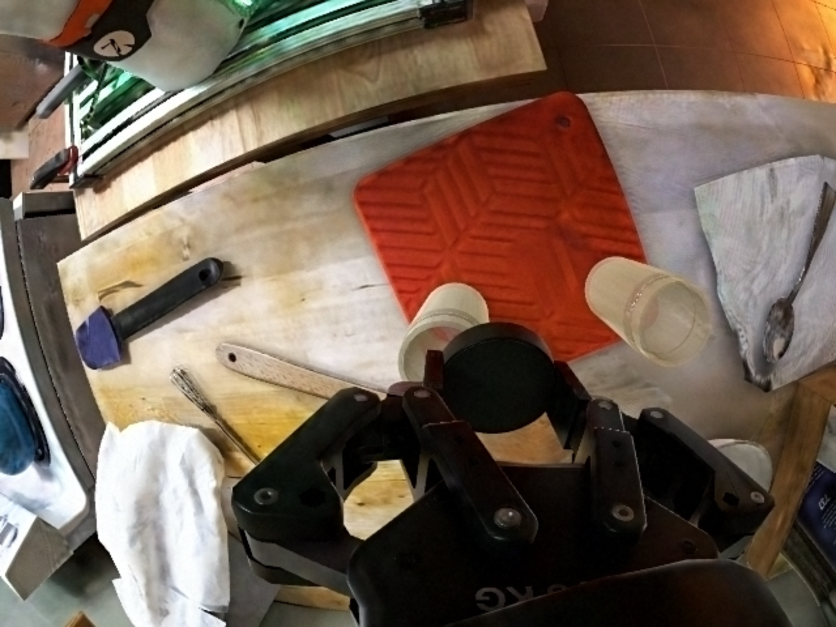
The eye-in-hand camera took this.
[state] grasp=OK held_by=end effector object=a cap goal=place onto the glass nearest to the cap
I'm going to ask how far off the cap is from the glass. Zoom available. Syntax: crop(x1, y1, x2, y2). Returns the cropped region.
crop(350, 220, 650, 520)
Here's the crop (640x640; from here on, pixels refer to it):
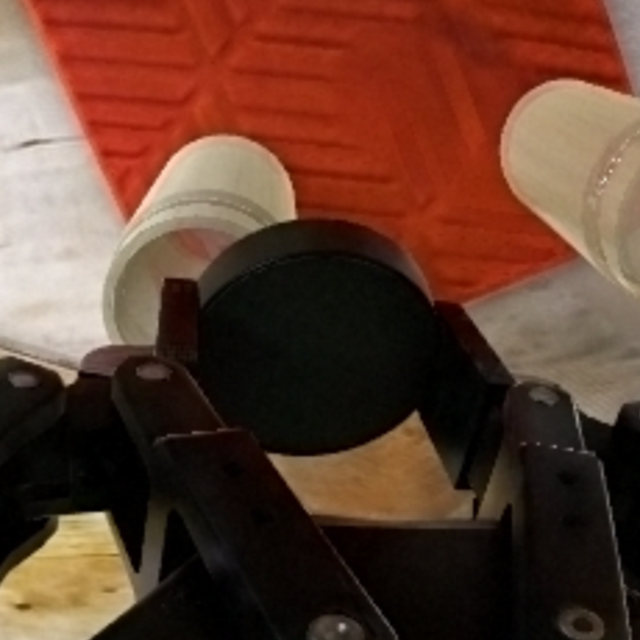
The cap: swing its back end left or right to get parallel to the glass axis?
left
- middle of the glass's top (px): [198, 310]
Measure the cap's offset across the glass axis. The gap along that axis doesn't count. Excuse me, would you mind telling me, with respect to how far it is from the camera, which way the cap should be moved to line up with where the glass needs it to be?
Farther from the camera
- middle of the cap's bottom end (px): [309, 326]
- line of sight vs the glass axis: 22°
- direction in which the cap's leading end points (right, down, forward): [0.09, -0.46, 0.88]
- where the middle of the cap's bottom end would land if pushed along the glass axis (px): [306, 296]
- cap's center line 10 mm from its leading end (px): [313, 357]
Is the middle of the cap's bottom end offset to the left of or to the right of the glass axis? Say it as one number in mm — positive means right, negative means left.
24
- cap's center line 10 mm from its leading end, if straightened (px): [311, 346]
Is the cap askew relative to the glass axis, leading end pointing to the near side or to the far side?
near side
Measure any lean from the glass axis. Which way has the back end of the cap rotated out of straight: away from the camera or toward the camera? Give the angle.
Away from the camera, 14°
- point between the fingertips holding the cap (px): [305, 329]
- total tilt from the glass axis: 14°
